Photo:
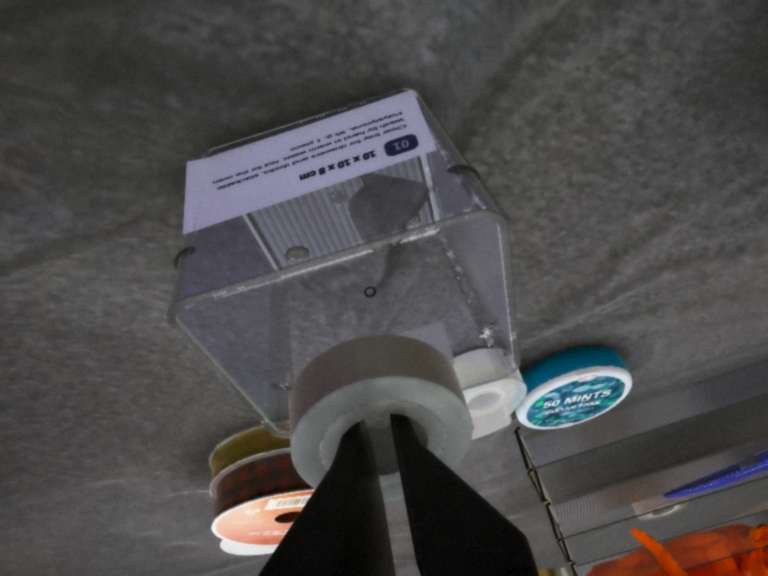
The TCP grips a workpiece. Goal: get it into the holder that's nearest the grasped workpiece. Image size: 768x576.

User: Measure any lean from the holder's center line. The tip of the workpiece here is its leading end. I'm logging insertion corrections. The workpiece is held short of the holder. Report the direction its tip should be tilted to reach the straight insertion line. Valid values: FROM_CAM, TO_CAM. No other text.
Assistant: TO_CAM
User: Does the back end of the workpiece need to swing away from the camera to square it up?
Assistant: Yes
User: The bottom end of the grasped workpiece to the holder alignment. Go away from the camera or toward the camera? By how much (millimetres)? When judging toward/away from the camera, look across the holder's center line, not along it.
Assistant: Away, 0.3 mm
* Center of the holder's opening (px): x=369, y=347
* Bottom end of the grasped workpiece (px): x=375, y=399
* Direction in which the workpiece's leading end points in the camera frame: [-0.14, -0.58, 0.80]
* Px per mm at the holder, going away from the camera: 1.6
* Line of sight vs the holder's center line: 58°
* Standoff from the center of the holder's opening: 19.5 mm
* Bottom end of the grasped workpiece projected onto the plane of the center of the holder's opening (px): x=364, y=348
